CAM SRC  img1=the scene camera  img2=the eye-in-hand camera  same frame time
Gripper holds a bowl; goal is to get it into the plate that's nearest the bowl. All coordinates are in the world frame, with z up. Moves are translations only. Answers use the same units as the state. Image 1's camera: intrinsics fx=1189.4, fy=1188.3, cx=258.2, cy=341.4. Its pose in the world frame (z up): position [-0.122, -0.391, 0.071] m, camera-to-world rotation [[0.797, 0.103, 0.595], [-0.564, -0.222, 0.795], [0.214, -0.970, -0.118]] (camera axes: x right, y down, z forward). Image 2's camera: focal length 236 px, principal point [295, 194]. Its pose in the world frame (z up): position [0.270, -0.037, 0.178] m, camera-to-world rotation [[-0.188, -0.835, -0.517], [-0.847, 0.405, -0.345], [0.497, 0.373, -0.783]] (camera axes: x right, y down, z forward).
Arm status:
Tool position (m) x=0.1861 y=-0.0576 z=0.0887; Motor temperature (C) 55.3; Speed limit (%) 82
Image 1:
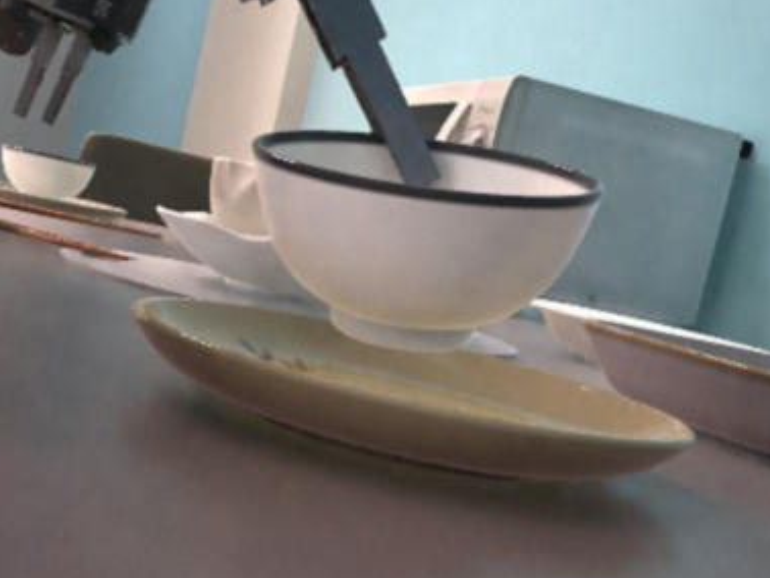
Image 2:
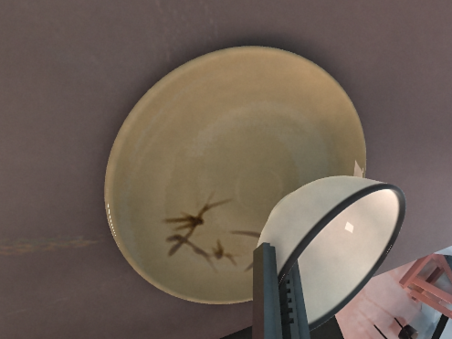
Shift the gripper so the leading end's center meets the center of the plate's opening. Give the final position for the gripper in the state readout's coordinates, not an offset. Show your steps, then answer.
Now at x=0.1861 y=-0.0576 z=0.0887
Move by x=0.0161 y=0.0096 z=-0.0114
x: 0.1861 + 0.0161 = 0.2022
y: -0.0576 + 0.0096 = -0.0480
z: 0.0887 - 0.0114 = 0.0773
So: x=0.2022 y=-0.0480 z=0.0773
